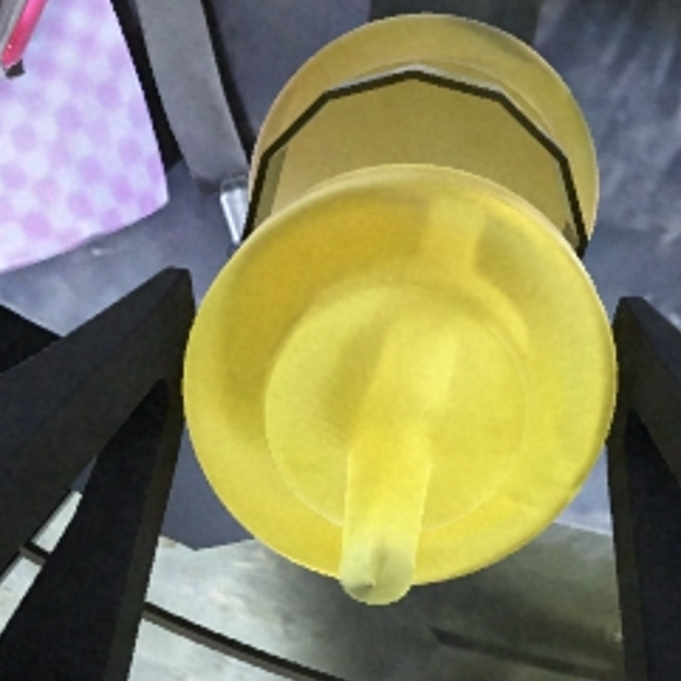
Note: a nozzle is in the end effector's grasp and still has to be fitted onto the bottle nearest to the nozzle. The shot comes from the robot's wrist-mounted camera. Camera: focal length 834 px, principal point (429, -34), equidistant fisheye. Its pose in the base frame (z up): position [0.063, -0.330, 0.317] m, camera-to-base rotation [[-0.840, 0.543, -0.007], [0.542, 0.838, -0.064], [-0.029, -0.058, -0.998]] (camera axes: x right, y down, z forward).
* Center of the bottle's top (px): (414, 243)
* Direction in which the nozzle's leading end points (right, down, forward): [0.00, 0.13, 0.99]
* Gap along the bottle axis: 9.5 mm
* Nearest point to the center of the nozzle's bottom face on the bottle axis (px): (410, 262)
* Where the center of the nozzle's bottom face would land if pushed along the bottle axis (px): (405, 336)
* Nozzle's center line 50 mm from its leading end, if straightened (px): (365, 589)

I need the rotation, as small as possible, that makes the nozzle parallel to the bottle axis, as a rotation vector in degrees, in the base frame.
[-3, 3, 0]

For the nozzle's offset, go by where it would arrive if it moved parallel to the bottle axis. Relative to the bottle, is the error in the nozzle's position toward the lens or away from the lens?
Away from the lens

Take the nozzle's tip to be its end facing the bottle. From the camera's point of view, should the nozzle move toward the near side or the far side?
Toward the near side.

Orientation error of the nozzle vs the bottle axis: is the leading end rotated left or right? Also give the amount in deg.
Left, 0.8°

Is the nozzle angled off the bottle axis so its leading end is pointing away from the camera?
Yes

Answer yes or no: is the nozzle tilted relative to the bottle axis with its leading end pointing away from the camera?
Yes

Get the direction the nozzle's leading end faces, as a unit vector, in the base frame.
[0.06, 0.05, -1.00]

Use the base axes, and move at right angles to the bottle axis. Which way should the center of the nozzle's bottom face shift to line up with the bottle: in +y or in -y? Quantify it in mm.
-y, 11.6 mm

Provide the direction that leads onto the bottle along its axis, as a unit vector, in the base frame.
[0.00, 0.00, -1.00]
